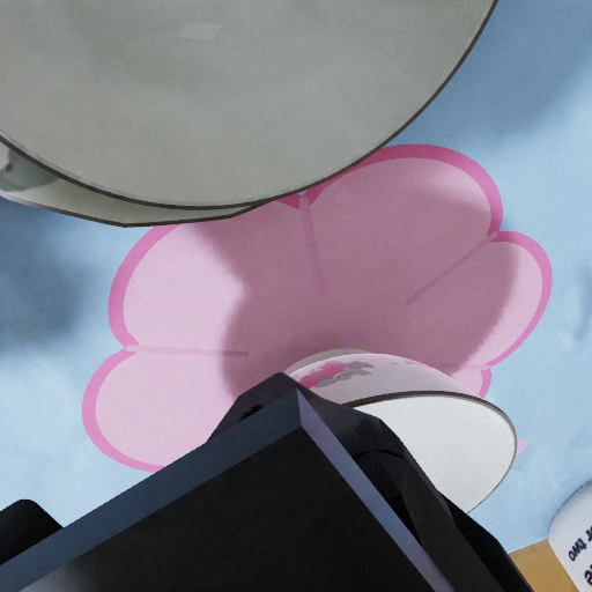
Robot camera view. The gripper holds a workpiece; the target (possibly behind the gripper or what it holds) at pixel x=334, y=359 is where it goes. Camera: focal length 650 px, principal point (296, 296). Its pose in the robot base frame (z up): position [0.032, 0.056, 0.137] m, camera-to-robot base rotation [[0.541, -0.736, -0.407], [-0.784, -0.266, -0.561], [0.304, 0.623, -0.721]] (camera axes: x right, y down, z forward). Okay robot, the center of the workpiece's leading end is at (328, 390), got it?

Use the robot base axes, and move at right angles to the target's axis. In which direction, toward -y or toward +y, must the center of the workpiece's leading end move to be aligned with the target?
-y

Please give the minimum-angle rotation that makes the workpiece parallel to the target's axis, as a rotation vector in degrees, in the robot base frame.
[2, 6, 0]

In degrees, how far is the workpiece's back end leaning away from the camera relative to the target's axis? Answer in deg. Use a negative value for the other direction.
2.2

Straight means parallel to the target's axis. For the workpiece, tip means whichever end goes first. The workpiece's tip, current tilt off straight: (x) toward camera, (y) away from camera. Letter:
x

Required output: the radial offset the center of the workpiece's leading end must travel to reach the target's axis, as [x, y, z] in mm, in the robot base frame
[5.2, -3.2, 0.0]

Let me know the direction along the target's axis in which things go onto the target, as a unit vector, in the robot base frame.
[0.00, 0.00, -1.00]
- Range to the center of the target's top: 21.4 cm
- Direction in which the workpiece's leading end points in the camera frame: [-0.22, -0.69, 0.69]
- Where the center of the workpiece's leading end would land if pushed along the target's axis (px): (317, 368)
